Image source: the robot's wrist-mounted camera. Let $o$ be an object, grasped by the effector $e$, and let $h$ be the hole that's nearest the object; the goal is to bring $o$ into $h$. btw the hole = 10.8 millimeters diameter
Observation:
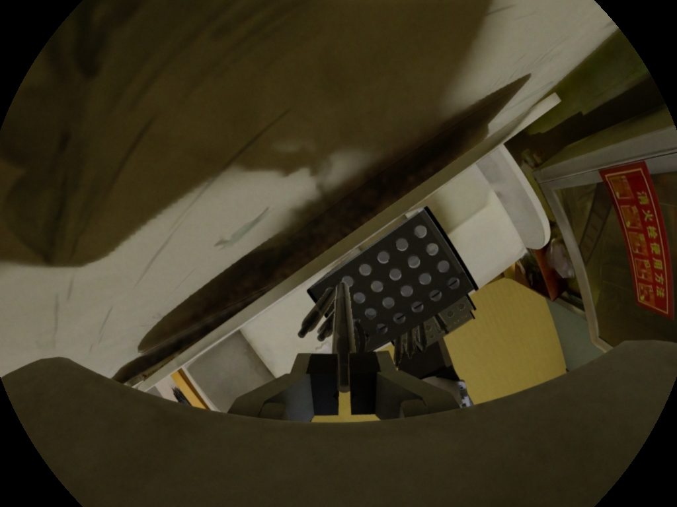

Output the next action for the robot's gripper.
Swing the object's back end 12 deg left, pivoting on its leading end. Move the object 1.6 mm right and 2.4 mm down in the image. Then slide it straight in.
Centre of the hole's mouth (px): [347, 281]
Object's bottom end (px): [342, 283]
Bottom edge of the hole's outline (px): [347, 287]
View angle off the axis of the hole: 17 deg
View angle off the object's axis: 15 deg
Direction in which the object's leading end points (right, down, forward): [0.01, -0.14, 0.99]
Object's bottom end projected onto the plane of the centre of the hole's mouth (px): [345, 279]
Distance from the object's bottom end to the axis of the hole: 2.9 mm
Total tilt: 12 deg
